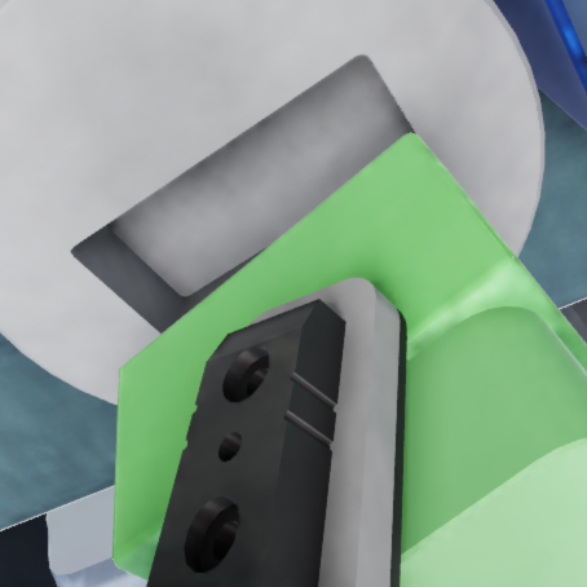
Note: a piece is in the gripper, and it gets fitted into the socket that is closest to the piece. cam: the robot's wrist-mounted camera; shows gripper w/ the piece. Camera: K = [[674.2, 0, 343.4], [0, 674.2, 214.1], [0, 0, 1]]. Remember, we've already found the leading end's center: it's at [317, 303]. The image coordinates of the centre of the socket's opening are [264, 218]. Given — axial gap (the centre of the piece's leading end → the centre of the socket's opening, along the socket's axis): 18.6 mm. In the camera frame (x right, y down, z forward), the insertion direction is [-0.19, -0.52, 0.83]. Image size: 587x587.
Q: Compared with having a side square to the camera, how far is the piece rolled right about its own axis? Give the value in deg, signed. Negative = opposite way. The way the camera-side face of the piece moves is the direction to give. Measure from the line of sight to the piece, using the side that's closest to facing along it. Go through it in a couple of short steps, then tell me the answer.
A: Across its leading end, its midline runs from [182, 409] to [462, 190]
Square to the camera, that would run from [141, 367] to [484, 242]
So it's rolled about 23° left
Answer: -23

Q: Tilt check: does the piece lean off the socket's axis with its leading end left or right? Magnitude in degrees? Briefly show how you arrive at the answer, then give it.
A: Leading end at [317, 303]
50 mm back along its center line: [410, 568]
If it were straight, that would be at [384, 577]
The difference has a component of 27.8 px right
At about 8.63 px/mm, that's 27.8 / 8.63 = 3.2 mm
Its rear end leans asin(3.2 / 50) = 4° that way, so its leading end points left
Answer: 4° left

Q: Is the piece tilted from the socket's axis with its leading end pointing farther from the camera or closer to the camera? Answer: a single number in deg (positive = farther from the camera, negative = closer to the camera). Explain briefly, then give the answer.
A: If it were straight, the piece would be seen about 40° from end-on
It's seen about 40° from end-on
Its rear end leans 40 - 40 = 0°
Answer: 0

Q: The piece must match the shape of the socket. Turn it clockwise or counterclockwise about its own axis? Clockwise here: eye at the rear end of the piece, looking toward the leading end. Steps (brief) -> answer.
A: Across its leading end, its midline runs from [182, 409] to [462, 190]
Matched to the socket, that would run from [171, 401] to [470, 201]
So it's rolled about 5° counterclockwise
Answer: clockwise

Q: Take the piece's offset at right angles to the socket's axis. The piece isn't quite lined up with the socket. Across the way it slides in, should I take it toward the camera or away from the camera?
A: toward

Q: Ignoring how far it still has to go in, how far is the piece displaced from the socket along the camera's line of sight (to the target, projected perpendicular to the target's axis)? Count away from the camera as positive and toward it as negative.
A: +8.0 mm
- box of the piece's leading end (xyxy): [114, 125, 505, 445]
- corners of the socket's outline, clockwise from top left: [65, 251], [365, 50], [451, 187], [184, 353]
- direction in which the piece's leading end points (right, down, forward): [-0.25, -0.50, 0.83]
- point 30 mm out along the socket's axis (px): [282, 319]
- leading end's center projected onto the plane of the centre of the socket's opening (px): [302, 244]
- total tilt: 4°
